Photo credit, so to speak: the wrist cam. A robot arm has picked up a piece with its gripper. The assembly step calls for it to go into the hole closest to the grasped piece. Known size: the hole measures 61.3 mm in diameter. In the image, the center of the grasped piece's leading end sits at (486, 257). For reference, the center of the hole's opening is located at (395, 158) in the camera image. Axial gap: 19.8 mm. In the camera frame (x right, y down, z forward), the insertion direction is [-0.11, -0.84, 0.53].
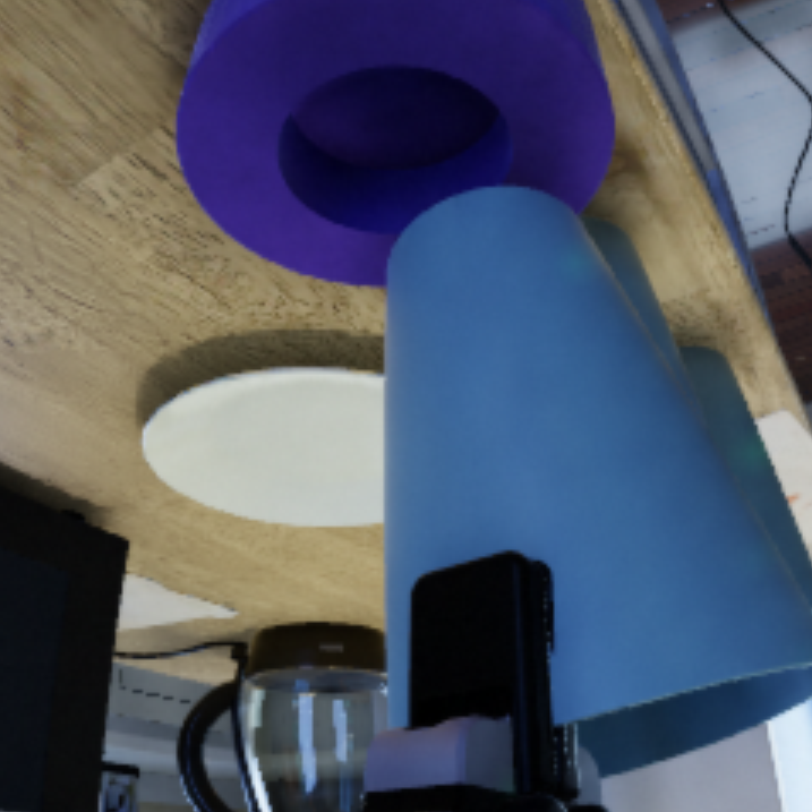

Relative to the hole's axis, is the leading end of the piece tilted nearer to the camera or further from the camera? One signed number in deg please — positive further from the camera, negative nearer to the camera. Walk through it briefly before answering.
If it were straight, the piece would be seen about 52° from end-on
It's seen about 48° from end-on
Its tail end leans 52 - 48 = 4° nearer to the camera, so its leading end points further from the camera
Answer: +4
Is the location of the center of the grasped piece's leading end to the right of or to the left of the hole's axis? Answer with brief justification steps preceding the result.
Leading end at (486, 257), hole at (395, 158)
Gap along the axis ≈ 19.8 mm
Pushed straight in, it lands at (481, 201)
Its miss has a component of 84.6 px to the right
Scale that way ≈ 3.74 px/mm
Offset = 84.6 / 3.74 = 22.6 mm
Answer: Right
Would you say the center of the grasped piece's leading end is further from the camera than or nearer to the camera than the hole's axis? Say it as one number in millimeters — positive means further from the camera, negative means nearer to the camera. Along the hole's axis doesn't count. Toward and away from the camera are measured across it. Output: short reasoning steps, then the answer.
Leading end at (486, 257), hole at (395, 158)
Gap along the axis ≈ 19.8 mm
Pushed straight in, it lands at (481, 201)
Its miss has a component of 47.8 px further from the camera
Scale that way ≈ 2.57 px/mm
Offset = 47.8 / 2.57 = 18.6 mm
Answer: +18.6
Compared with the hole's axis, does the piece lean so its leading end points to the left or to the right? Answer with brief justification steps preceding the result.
Leading end at (486, 257)
50 mm back along its center line: (529, 416)
If it were straight, that would be at (502, 428)
The difference has a component of 26.9 px to the right
At about 4.37 px/mm, that's 26.9 / 4.37 = 6.2 mm
Its tail end leans asin(6.2 / 50) = 7° that way, so its leading end points to the left
Answer: Left
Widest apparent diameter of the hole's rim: 236 px
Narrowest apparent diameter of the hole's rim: 167 px
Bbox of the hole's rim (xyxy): [277, 66, 513, 233]
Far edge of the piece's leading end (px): (487, 319)
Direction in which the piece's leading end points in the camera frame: [-0.24, -0.77, 0.59]
